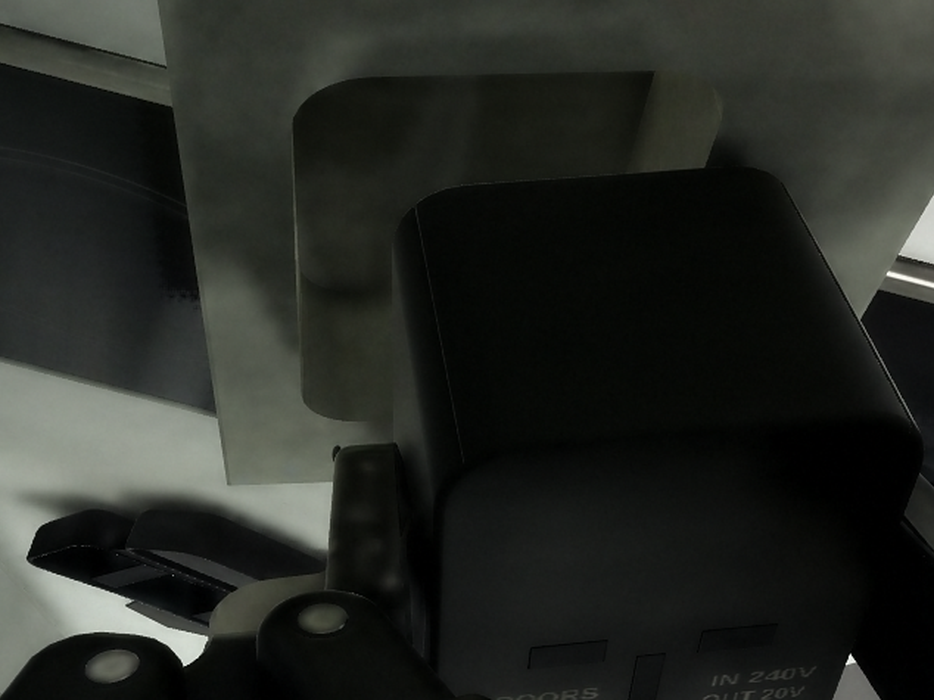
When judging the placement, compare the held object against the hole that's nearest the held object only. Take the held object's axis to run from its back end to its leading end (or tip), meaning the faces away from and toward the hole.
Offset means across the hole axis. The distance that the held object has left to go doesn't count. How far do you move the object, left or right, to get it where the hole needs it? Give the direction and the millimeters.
9.3 mm left

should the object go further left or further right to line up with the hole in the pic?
further left

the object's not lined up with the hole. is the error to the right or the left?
to the right

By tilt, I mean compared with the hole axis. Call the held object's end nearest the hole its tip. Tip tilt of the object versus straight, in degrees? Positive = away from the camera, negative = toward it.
+14°

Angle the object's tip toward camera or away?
toward

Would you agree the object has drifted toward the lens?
No

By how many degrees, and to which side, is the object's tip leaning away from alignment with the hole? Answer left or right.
5 degrees, left

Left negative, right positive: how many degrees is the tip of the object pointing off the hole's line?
-5°
